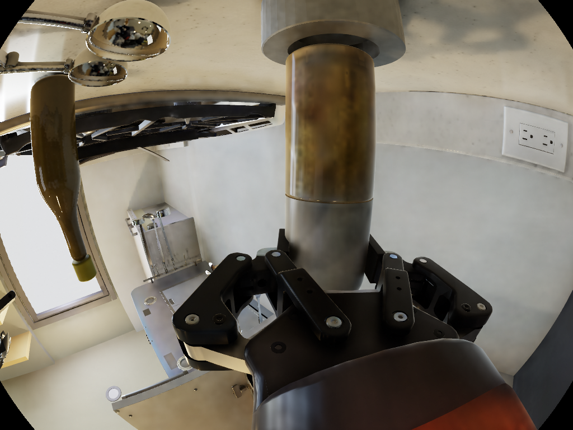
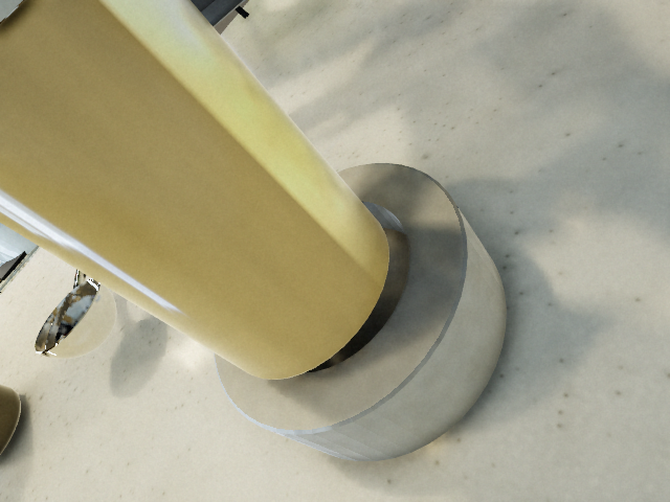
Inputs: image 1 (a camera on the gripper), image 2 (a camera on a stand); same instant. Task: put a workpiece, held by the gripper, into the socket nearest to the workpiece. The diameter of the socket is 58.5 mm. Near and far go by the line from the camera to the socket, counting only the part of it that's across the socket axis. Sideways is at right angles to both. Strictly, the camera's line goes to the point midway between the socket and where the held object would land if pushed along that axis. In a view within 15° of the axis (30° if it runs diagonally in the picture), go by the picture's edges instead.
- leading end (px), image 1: [329, 61]
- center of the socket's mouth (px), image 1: [333, 51]
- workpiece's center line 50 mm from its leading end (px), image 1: [330, 133]
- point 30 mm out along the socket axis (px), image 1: [335, 95]
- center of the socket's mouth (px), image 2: [322, 279]
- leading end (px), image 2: [306, 288]
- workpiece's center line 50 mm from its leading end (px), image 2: [174, 175]
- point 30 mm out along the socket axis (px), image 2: [258, 226]
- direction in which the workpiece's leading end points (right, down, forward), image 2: [0.57, 0.57, 0.60]
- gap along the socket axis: 5.6 mm
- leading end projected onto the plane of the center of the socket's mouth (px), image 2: [316, 296]
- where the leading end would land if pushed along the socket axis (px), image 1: [329, 54]
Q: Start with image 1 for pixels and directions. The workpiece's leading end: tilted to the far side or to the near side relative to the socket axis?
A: far side
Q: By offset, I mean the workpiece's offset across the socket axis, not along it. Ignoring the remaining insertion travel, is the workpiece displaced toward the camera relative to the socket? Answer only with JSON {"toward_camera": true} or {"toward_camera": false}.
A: {"toward_camera": false}
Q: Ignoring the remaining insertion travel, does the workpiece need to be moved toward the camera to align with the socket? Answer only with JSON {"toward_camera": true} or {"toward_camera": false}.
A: {"toward_camera": true}
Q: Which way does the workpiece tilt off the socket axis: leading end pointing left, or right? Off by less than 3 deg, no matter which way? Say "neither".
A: neither
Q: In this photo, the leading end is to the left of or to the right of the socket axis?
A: left
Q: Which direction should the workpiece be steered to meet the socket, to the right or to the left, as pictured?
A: It should be steered to the right.
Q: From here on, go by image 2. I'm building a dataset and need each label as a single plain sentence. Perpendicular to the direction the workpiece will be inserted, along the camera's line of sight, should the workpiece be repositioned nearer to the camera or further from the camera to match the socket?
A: It should be repositioned further from the camera.
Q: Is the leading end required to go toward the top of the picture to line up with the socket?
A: yes
